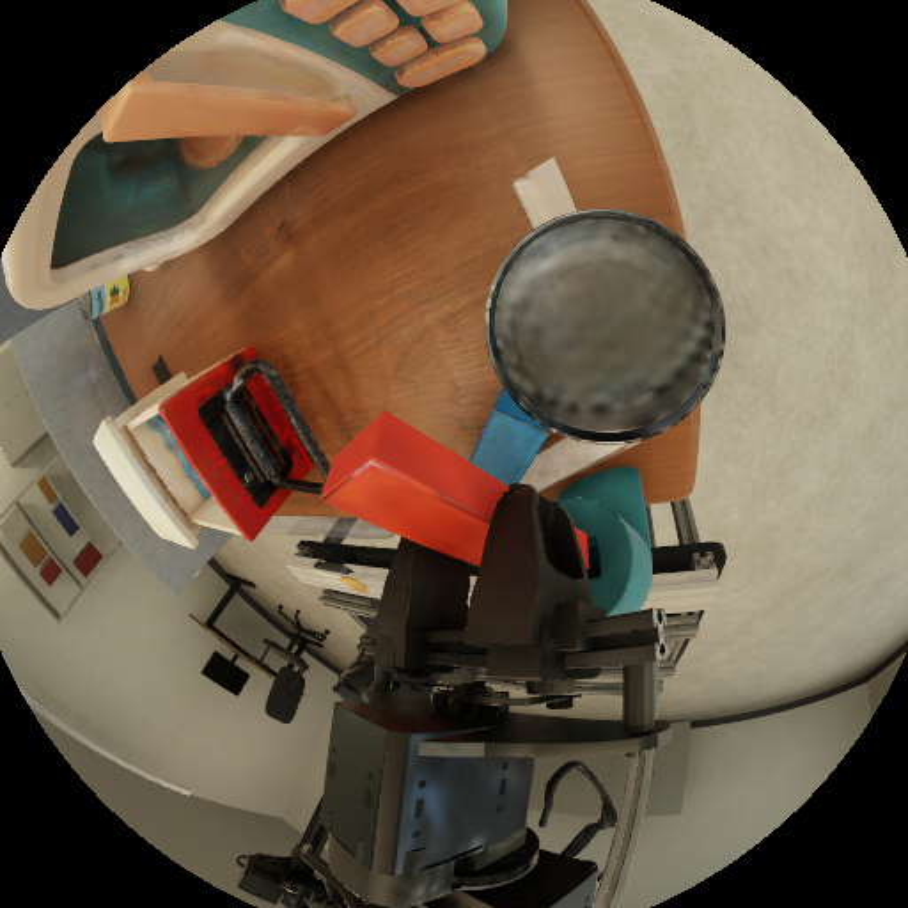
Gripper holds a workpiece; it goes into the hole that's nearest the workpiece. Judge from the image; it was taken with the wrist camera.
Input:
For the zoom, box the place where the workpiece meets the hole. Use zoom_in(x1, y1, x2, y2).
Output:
zoom_in(220, 300, 660, 740)
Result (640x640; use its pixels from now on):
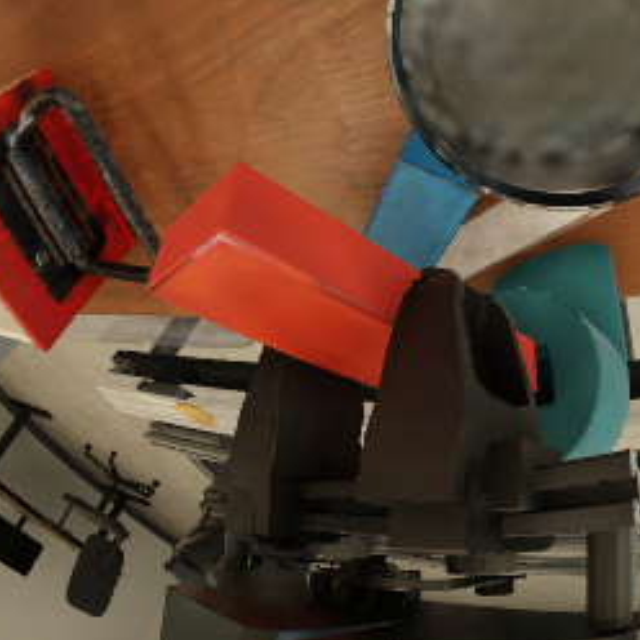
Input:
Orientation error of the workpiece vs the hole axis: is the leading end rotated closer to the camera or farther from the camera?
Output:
closer
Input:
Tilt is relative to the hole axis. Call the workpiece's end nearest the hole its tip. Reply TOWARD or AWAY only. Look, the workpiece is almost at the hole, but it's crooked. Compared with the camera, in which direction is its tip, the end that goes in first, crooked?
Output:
TOWARD
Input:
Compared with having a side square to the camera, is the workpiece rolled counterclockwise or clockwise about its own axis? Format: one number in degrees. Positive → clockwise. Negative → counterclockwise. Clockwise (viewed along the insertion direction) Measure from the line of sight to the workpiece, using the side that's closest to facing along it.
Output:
-33
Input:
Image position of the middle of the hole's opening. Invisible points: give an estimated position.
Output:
[501, 384]
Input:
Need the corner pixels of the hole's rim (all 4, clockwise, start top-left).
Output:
[453, 367], [548, 342], [555, 403], [455, 422]
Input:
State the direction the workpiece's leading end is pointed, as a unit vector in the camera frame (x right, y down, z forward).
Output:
[0.74, 0.45, 0.50]
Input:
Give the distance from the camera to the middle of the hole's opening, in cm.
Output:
14.2 cm
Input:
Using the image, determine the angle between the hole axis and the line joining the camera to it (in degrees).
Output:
29
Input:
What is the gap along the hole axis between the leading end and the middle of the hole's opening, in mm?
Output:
6.8
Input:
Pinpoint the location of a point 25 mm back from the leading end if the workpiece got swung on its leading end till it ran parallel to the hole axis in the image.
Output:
[439, 358]
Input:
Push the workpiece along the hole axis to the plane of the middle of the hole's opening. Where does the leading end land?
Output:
[501, 383]
